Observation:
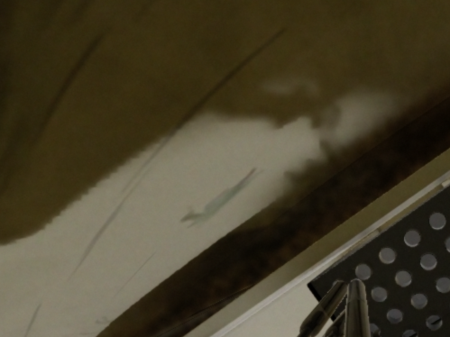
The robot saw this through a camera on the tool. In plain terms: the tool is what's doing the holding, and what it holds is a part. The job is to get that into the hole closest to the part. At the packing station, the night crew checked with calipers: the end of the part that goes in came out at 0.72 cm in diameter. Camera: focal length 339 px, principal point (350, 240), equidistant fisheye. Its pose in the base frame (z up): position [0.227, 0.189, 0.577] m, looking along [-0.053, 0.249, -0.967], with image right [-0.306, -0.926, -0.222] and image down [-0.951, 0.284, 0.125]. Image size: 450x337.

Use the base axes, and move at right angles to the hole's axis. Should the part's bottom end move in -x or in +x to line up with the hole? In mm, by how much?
+x, 2 mm
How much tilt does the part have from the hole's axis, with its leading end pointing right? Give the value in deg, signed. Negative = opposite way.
-12
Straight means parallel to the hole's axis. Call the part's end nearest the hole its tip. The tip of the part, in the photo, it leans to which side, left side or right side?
left
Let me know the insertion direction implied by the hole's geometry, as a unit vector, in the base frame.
[0.00, 0.00, -1.00]
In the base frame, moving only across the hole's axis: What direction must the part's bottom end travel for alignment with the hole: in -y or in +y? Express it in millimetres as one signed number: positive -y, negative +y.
2
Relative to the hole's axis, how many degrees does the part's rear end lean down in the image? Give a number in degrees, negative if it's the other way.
1
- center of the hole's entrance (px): (363, 272)
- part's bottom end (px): (356, 281)
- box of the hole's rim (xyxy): [355, 264, 370, 279]
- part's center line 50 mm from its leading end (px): (356, 306)
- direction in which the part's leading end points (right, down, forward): [0.01, -0.14, 0.99]
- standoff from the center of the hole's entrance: 16 mm
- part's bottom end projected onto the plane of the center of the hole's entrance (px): (360, 275)
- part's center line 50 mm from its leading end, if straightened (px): (335, 304)
